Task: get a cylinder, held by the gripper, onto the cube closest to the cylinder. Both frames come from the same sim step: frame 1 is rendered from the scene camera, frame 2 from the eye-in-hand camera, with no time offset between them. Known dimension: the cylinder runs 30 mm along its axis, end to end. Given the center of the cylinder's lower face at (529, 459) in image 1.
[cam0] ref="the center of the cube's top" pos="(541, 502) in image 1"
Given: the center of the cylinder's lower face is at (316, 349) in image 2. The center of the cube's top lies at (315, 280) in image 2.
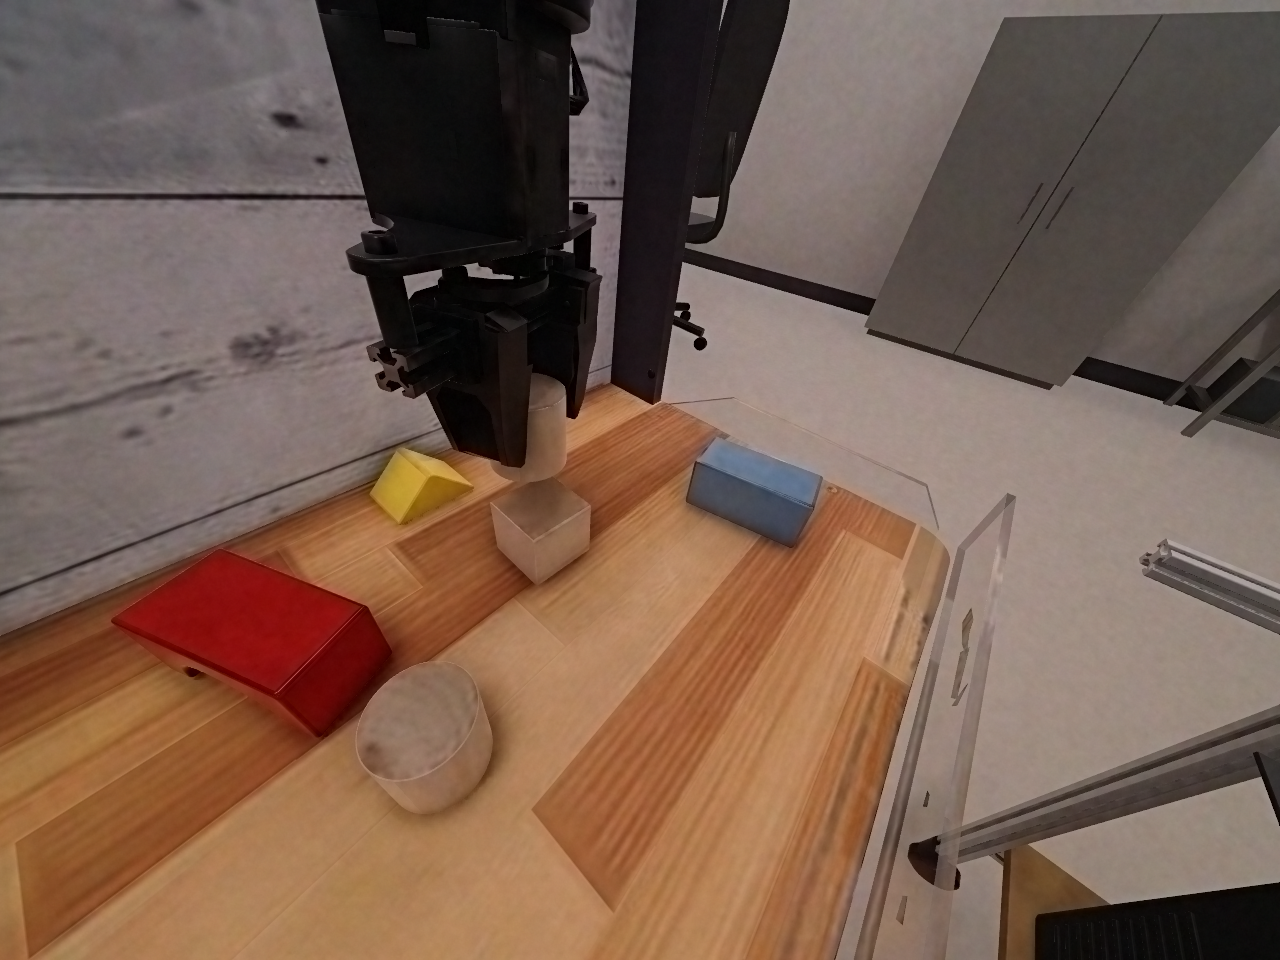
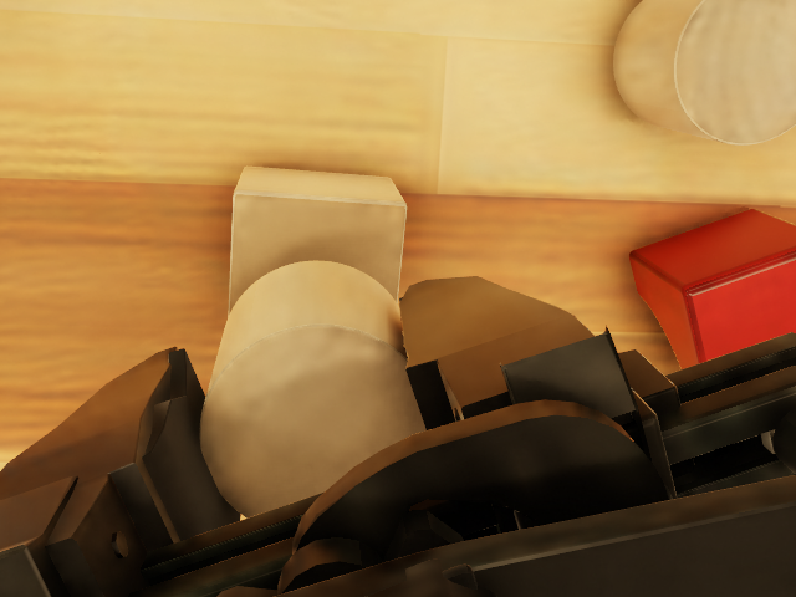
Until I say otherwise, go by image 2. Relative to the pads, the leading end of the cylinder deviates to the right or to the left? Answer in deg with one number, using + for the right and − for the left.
0.2
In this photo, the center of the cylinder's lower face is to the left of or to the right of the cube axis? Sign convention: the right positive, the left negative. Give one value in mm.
-0.5
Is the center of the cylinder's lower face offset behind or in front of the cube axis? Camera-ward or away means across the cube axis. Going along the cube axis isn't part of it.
behind
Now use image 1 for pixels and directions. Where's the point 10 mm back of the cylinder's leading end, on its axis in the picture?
(527, 437)
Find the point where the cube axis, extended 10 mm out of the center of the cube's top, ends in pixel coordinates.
(539, 484)
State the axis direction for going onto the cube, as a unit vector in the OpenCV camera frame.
[-0.11, 0.77, 0.63]
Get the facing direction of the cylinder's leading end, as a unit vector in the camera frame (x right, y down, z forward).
[-0.11, 0.77, 0.63]
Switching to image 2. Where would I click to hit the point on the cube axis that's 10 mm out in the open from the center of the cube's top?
(316, 296)
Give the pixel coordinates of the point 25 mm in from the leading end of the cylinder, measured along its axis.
(319, 419)
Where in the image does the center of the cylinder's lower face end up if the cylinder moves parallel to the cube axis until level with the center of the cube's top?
(314, 311)
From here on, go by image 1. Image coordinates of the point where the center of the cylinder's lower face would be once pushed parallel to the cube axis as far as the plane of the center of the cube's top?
(532, 496)
